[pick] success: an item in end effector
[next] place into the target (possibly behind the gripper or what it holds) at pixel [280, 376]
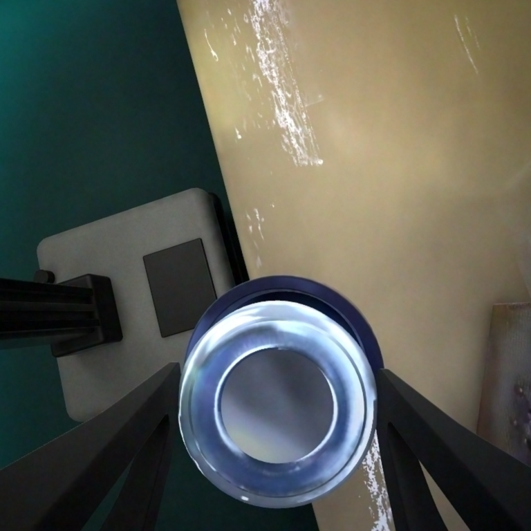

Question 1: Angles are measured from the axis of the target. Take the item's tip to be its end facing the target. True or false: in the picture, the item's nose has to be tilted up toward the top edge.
False
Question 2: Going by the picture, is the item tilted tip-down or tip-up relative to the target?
tip-up
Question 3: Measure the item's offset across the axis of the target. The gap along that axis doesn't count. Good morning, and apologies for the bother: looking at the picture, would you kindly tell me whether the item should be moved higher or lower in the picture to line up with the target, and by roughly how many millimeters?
Higher, by 4 mm
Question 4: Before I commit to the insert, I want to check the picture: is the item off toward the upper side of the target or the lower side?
It's off toward the lower side in the picture.
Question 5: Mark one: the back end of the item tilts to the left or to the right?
right
